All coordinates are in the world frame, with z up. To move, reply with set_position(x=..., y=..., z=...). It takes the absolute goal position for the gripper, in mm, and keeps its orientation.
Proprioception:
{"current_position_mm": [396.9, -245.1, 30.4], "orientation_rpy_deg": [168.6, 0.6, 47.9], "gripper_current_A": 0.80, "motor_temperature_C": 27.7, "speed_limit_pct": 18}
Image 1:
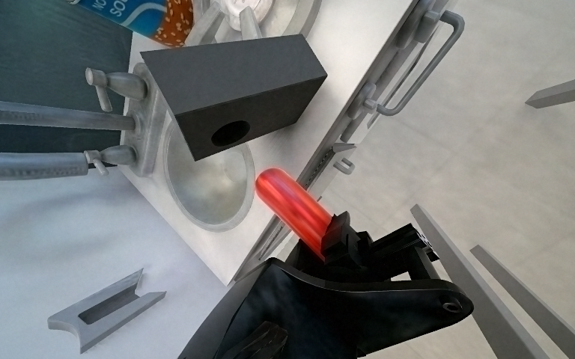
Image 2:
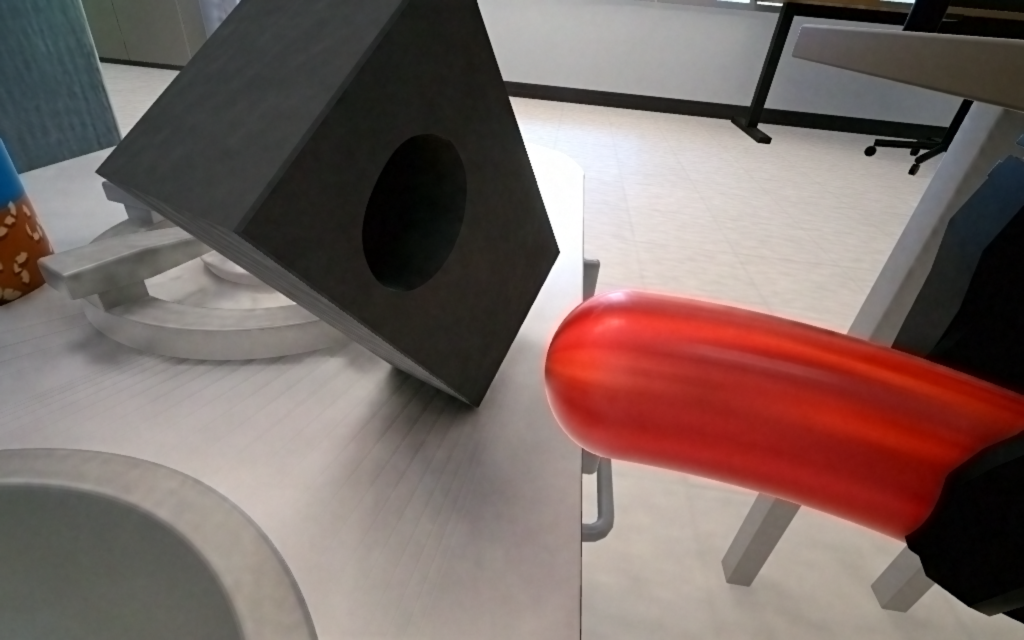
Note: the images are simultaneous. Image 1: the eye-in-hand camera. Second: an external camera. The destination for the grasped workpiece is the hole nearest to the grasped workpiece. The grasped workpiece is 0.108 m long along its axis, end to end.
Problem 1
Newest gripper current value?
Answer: 0.80 A
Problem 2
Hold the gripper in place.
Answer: set_position(x=396.9, y=-245.1, z=30.4)
